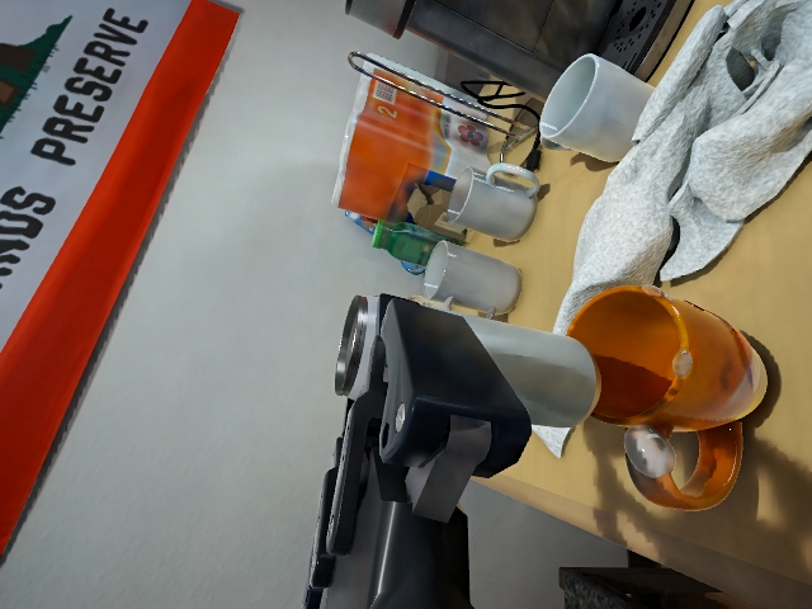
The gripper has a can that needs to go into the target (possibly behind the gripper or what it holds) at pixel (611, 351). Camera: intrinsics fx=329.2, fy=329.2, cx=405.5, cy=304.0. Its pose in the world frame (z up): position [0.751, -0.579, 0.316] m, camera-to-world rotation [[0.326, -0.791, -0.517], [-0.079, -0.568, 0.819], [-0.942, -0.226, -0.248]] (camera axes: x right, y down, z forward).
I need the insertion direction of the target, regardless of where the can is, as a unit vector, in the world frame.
[0.00, 0.00, -1.00]

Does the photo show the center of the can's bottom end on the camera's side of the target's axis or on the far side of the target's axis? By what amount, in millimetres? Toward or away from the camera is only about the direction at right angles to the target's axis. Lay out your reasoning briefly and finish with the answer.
Leading end at (571, 382), target at (611, 351)
Gap along the axis ≈ 11.1 mm
Pushed straight in, it lands at (585, 385)
Its miss has a component of 20.2 px away from the camera
Scale that way ≈ 1.31 px/mm
Offset = 20.2 / 1.31 = 15.4 mm
=> 15.4 mm to the far side

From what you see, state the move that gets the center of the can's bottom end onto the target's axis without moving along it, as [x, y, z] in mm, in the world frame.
[28.9, 2.0, 0.0]

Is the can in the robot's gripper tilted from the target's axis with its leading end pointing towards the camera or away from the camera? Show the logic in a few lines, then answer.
If it were straight, the can would be seen about 47° from end-on
It's seen about 46° from end-on
Its back end leans 47 - 46 = 1° towards the camera, so its leading end points away from the camera
=> Away

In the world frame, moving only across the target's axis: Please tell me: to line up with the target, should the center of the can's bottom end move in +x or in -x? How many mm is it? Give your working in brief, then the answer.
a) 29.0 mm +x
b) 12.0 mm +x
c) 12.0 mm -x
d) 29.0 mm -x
Move down in the image ≈ -24.6 mm, along [-0.81, -0.59, 0.00]
Move away from the camera ≈ -15.4 mm, along [-0.59, 0.81, 0.00]
x: -24.6 × -0.81 + -15.4 × -0.59 = 29.0 mm
=> a

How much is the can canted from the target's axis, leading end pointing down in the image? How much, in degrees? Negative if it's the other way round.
-1

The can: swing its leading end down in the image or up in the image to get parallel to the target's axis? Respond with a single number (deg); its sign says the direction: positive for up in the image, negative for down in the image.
-1
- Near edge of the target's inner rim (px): (679, 362)
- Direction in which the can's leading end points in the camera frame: [0.94, 0.20, 0.28]
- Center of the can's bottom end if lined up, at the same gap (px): (597, 348)
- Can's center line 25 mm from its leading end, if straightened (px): (539, 375)
